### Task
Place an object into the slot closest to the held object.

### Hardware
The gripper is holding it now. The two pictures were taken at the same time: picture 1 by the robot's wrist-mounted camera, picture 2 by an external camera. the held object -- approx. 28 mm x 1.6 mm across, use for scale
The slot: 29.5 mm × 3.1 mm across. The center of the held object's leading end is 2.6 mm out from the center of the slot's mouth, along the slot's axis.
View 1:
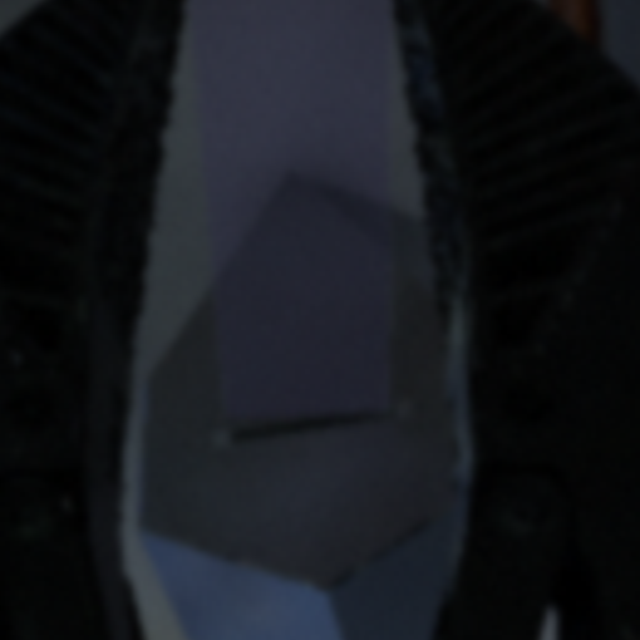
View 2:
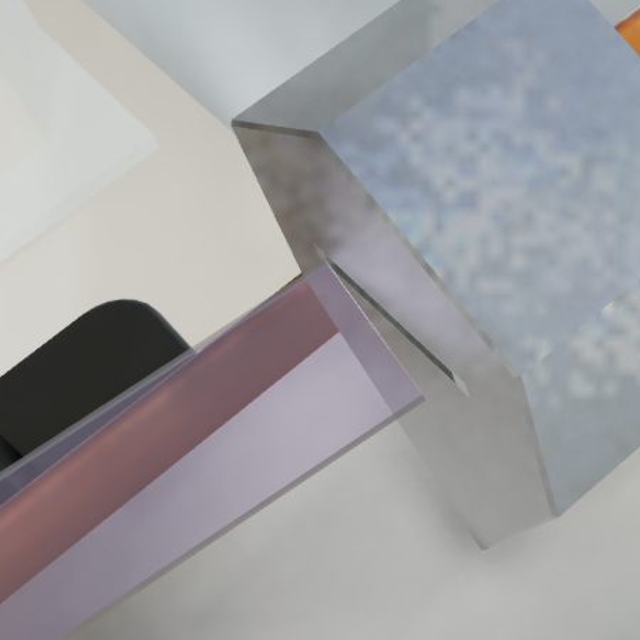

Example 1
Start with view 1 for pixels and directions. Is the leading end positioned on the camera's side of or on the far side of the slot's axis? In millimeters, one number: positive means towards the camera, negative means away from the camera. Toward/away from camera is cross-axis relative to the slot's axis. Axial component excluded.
0.4
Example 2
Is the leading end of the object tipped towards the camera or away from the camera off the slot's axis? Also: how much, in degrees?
towards, 2°
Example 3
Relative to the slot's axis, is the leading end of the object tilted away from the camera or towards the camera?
towards
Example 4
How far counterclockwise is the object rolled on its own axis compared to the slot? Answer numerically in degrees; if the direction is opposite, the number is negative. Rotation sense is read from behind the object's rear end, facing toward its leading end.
-1
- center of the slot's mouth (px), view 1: (312, 424)
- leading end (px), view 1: (307, 416)
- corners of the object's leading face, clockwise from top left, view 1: (226, 416), (387, 409), (388, 415), (226, 422)
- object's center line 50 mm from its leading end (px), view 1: (297, 168)
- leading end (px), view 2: (373, 326)
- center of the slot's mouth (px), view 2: (386, 315)
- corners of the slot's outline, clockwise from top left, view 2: (323, 252), (451, 372), (456, 384), (329, 265)
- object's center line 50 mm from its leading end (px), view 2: (61, 531)
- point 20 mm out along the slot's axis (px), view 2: (272, 405)
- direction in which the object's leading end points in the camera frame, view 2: [0.83, -0.55, 0.08]
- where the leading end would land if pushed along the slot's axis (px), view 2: (387, 315)
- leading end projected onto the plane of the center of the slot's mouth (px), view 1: (309, 426)
